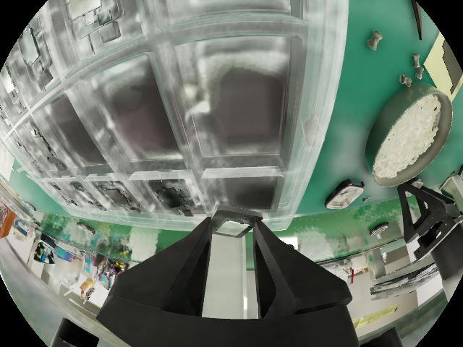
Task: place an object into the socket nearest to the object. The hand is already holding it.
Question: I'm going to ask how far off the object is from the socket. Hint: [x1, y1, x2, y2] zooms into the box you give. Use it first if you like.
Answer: [120, 120, 320, 320]
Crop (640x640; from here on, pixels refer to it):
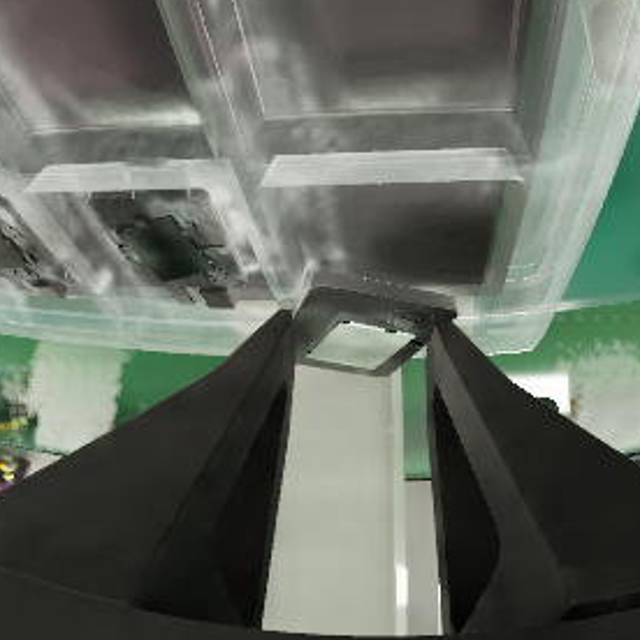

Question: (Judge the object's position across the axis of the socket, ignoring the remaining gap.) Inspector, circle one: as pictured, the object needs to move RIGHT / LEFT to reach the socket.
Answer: Right

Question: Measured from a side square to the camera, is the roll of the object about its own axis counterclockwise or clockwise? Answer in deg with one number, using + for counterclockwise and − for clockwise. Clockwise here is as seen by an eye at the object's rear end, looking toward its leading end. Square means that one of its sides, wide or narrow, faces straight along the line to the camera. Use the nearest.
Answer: -18.8

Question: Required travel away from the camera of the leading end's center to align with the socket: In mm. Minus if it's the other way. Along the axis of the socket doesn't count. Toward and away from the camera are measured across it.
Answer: -2.7

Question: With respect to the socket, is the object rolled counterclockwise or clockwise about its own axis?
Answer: Clockwise

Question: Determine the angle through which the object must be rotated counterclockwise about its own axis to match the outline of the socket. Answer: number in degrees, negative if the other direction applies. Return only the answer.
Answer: 24.0
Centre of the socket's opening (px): [397, 280]
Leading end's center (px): [357, 325]
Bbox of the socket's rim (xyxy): [260, 180, 527, 340]
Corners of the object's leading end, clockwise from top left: [315, 267], [463, 296], [387, 366], [269, 346]
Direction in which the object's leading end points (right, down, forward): [0.03, -0.74, 0.67]
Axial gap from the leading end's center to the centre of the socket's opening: 9.5 mm
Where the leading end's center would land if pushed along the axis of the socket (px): [358, 286]
